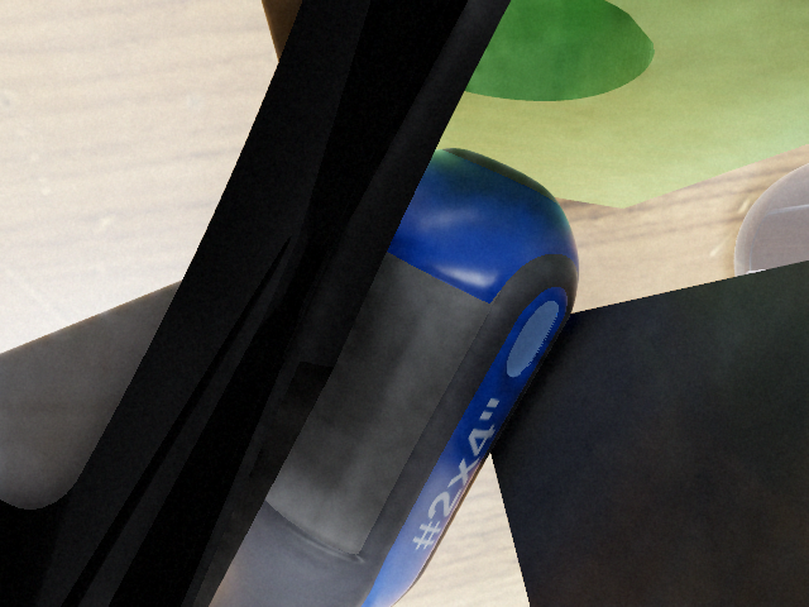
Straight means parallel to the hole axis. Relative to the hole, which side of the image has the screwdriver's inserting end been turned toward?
Right
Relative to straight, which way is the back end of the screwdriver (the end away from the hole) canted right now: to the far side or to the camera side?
Far side
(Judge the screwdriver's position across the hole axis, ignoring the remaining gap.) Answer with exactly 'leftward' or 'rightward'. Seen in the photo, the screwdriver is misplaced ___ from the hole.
rightward
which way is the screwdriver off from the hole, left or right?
right
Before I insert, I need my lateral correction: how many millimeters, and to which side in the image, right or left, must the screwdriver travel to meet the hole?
1.5 mm, left
